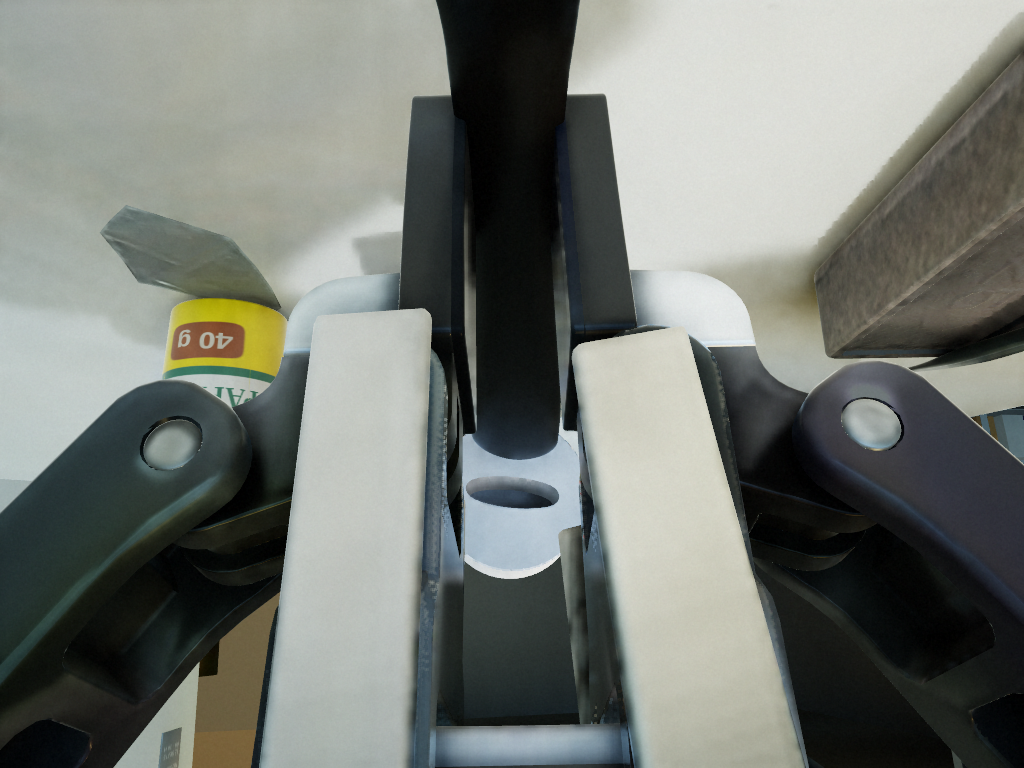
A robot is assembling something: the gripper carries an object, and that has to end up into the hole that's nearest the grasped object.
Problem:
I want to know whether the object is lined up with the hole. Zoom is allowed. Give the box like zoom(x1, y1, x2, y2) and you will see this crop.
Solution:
zoom(400, 280, 700, 580)
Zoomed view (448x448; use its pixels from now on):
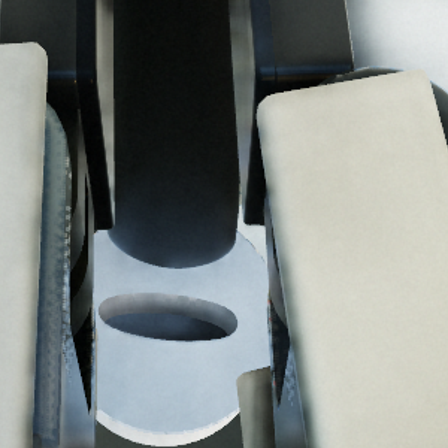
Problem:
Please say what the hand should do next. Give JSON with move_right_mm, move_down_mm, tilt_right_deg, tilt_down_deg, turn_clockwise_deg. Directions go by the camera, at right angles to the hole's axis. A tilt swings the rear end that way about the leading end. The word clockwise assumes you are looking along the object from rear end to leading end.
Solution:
{"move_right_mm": -0.1, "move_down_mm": 6.5, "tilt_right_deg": 1, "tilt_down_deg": 11, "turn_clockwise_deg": 0}
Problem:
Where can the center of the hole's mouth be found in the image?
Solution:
[168, 317]
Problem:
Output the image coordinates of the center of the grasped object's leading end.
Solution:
[170, 262]
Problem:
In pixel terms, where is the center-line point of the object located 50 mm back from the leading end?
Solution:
[173, 96]
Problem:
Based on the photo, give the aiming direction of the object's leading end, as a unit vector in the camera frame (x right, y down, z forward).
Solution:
[-0.01, 0.47, 0.88]
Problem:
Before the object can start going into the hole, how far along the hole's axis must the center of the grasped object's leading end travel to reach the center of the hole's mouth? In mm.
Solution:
Hard to tell when looking along the axis: probably 0 to 21 mm. A side view would help.
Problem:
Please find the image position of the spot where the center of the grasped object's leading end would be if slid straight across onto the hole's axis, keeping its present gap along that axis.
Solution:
[169, 303]
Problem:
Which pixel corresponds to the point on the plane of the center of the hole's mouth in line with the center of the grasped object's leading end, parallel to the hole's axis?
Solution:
[168, 278]
